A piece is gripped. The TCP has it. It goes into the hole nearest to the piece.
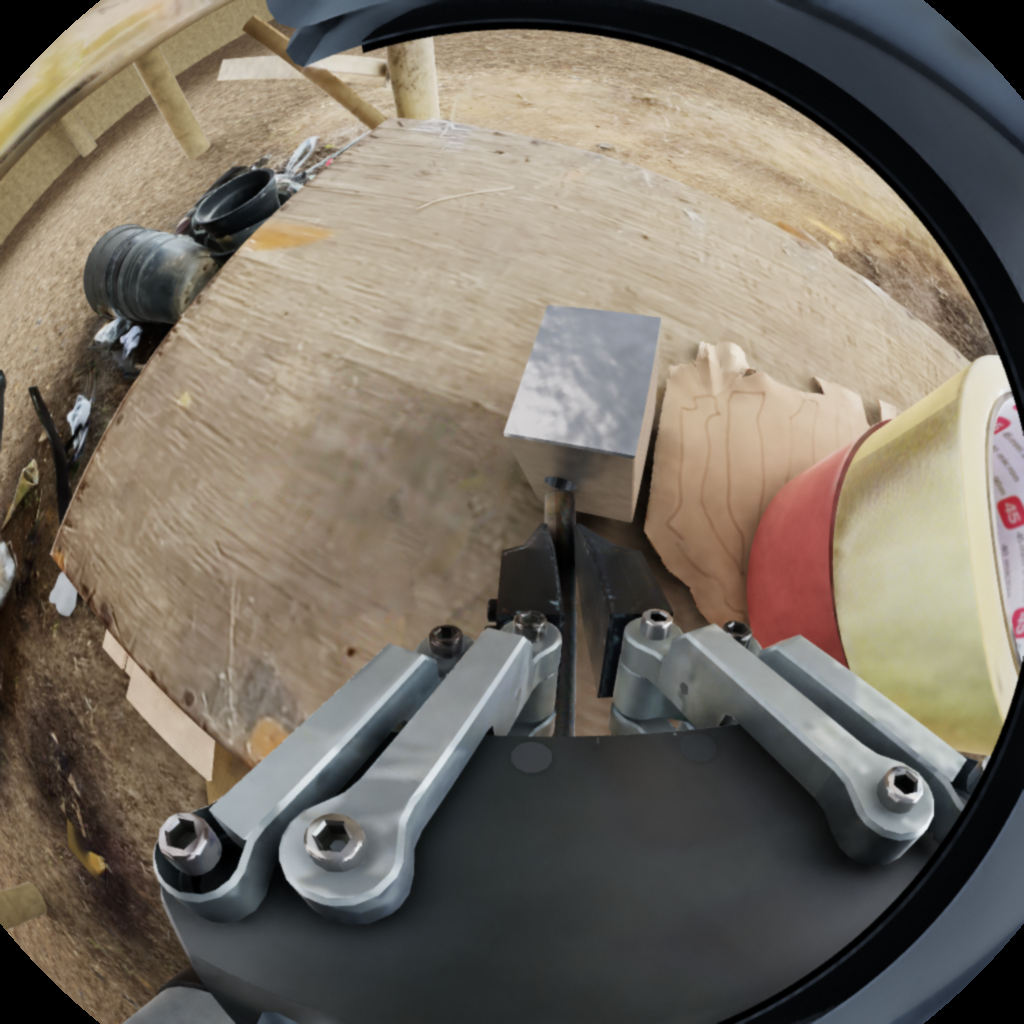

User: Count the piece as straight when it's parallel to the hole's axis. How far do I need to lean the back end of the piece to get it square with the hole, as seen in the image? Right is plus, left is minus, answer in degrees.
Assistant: -15°

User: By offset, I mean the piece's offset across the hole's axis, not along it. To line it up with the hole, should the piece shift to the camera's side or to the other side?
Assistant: the camera's side
